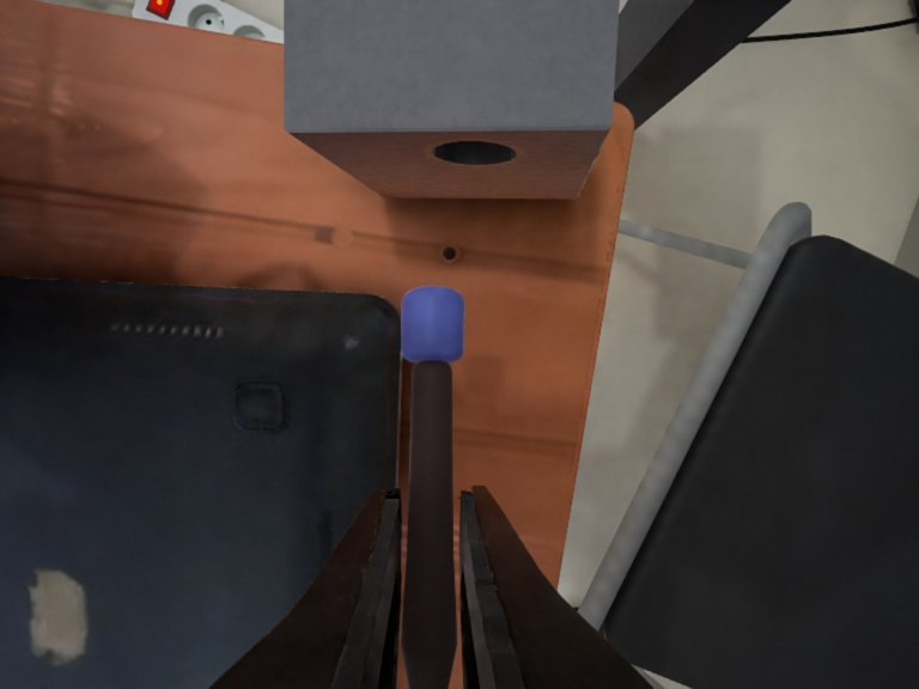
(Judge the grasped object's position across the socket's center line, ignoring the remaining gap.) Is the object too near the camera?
Yes
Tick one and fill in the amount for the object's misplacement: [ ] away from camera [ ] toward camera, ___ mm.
Toward camera, 4.5 mm
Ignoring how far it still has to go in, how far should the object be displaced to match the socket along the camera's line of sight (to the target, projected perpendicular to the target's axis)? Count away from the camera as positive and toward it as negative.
+4.5 mm
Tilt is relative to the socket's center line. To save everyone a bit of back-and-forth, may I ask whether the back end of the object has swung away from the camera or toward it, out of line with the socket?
Toward
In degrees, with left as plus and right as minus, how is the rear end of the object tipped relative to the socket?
-2°
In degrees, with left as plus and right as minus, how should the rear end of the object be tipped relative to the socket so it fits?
+2°
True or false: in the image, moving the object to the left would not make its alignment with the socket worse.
False
